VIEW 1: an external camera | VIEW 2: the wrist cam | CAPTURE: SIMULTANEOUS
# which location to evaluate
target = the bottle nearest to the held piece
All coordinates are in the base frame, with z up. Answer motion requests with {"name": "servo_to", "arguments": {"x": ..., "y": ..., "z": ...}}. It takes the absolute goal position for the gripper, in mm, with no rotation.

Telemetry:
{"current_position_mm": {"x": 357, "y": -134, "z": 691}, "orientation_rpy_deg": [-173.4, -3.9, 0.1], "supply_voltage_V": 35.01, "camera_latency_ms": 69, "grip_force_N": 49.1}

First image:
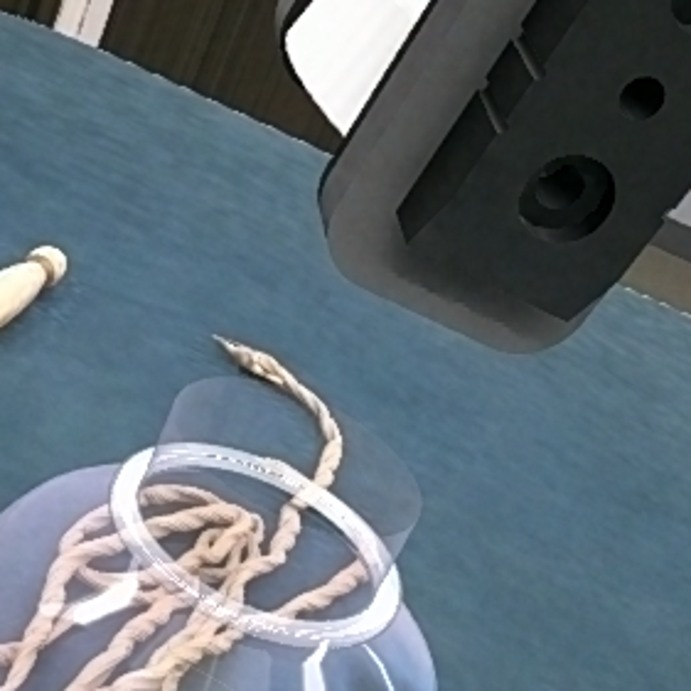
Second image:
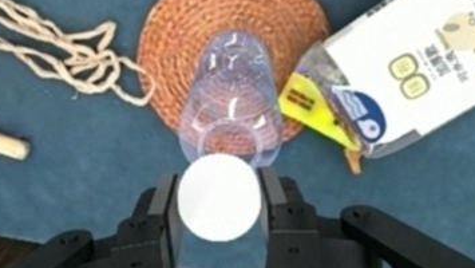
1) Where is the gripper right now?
{"x": 357, "y": -134, "z": 691}

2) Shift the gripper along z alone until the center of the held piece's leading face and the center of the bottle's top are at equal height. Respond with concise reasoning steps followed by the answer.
Now at {"x": 357, "y": -134, "z": 691}
Move by {"x": 0, "y": 0, "z": -39}
x: 357 + 0 = 357
y: -134 + 0 = -134
z: 691 - 39 = 652
Answer: {"name": "servo_to", "arguments": {"x": 357, "y": -134, "z": 652}}

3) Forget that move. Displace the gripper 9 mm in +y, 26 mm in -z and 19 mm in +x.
{"name": "servo_to", "arguments": {"x": 376, "y": -125, "z": 665}}
